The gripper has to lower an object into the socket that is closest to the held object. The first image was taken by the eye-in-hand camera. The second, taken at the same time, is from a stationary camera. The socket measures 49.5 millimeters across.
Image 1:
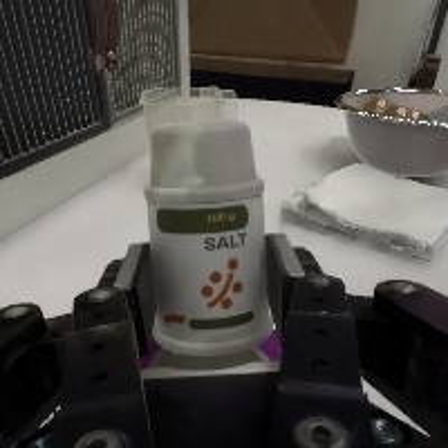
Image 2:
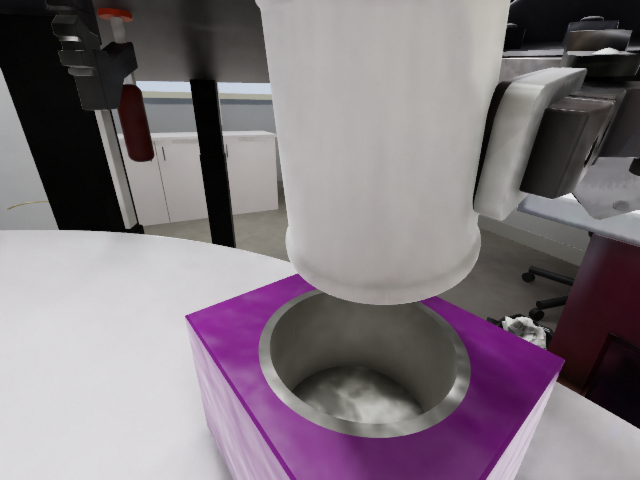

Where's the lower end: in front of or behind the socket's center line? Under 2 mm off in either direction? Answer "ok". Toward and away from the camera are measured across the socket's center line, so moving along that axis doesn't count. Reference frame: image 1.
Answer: In front

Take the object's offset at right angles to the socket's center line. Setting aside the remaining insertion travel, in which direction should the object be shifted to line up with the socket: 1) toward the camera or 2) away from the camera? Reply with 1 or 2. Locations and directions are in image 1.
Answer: 2

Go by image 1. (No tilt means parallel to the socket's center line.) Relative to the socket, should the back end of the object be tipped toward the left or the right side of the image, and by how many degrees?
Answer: Toward the right side, 5 degrees

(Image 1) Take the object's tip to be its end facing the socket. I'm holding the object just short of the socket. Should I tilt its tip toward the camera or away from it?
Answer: Away from the camera.

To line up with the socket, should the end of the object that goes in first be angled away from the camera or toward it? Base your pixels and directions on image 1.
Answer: away
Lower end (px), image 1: [213, 329]
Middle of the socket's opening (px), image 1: [211, 374]
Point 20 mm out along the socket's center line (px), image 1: [212, 338]
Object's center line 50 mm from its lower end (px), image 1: [204, 187]
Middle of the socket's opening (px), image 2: [360, 338]
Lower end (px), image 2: [377, 238]
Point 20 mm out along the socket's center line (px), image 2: [365, 275]
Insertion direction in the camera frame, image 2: [-0.01, 0.92, 0.40]
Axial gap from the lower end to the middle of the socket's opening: 28.6 mm
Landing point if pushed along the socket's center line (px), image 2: [369, 330]
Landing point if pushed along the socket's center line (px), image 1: [211, 381]

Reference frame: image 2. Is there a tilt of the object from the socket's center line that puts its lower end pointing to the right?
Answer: Yes

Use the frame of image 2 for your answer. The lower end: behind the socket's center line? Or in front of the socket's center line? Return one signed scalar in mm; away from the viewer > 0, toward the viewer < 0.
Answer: 3.6

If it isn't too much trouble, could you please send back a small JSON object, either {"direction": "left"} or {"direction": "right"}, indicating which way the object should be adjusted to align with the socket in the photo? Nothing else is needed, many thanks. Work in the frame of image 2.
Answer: {"direction": "left"}

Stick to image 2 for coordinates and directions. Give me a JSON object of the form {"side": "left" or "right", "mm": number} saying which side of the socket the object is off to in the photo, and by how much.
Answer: {"side": "right", "mm": 2.3}
